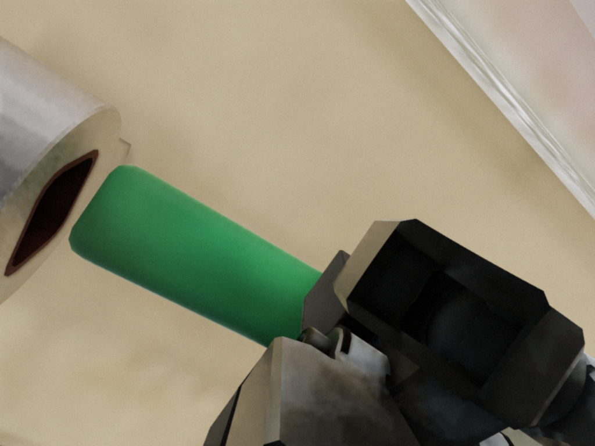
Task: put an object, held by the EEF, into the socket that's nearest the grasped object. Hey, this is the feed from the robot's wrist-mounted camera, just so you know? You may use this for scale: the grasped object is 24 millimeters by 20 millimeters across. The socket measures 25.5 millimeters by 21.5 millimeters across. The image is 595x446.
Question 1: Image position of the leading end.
(92, 200)
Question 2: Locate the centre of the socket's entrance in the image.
(55, 209)
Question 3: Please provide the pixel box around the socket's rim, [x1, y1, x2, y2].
[13, 158, 92, 266]
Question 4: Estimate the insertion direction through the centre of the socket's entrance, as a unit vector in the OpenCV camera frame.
[-0.81, -0.50, -0.30]
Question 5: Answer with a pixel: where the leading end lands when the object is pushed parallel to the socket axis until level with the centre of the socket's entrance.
(69, 188)
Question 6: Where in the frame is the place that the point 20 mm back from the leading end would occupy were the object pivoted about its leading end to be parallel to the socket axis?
(170, 242)
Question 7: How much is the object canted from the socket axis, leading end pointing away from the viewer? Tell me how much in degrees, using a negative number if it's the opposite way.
+1
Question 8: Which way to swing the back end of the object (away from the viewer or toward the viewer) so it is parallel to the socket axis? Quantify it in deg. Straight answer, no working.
1° away
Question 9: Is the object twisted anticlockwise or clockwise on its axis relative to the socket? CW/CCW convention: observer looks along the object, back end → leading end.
clockwise
